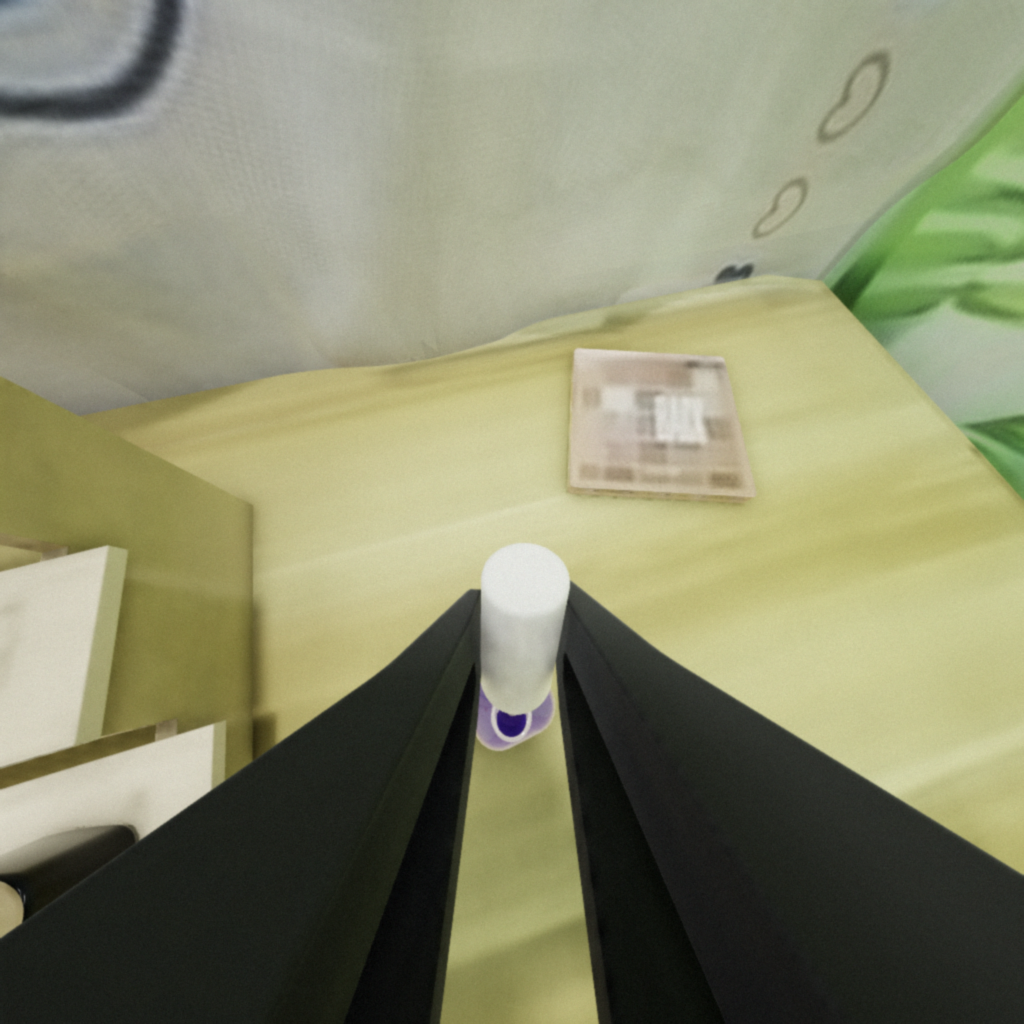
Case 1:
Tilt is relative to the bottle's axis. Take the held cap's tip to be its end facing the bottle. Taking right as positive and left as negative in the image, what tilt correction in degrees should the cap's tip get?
2°

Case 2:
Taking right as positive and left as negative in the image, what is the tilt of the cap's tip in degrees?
-2°

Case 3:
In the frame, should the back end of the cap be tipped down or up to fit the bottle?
down

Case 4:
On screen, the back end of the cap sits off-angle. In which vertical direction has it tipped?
Up

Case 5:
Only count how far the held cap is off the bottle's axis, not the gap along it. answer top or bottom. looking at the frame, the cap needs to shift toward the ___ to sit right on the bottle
bottom
